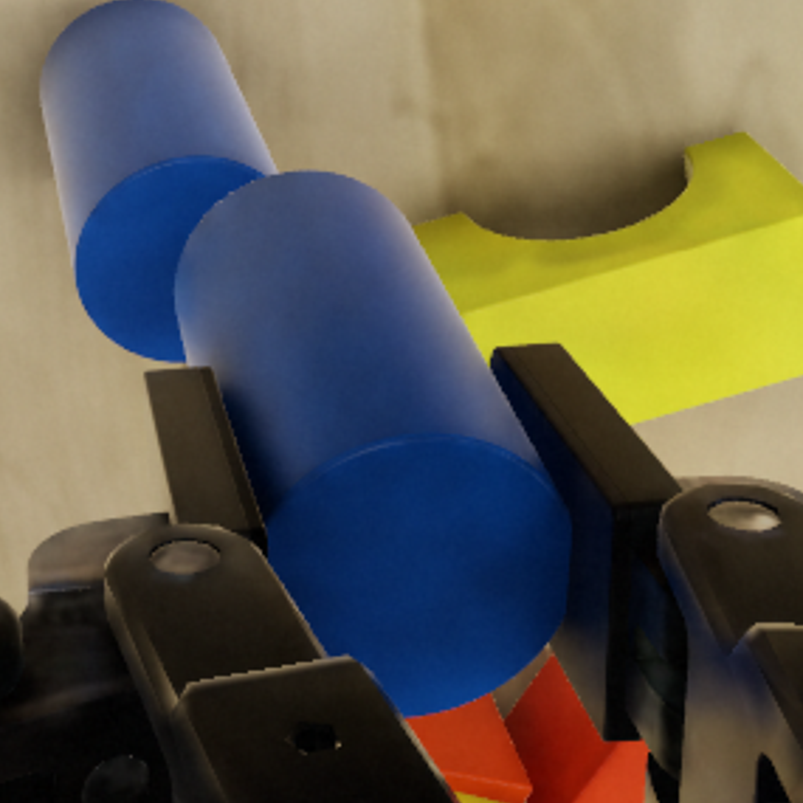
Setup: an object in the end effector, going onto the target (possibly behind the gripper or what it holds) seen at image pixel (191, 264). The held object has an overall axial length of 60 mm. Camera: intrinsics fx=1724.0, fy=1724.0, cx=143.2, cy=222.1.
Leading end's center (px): (298, 284)
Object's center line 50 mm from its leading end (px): (388, 522)
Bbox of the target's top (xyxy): [73, 159, 307, 364]
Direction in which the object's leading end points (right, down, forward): [-0.08, -0.40, 0.91]
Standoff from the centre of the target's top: 14.7 mm

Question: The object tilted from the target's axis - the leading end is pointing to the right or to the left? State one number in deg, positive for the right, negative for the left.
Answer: 1

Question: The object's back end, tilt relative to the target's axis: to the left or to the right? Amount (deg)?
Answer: Left, 1°

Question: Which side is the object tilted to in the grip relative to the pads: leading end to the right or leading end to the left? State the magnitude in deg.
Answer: 0°

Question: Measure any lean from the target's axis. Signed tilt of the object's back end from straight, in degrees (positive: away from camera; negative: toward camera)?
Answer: -4°
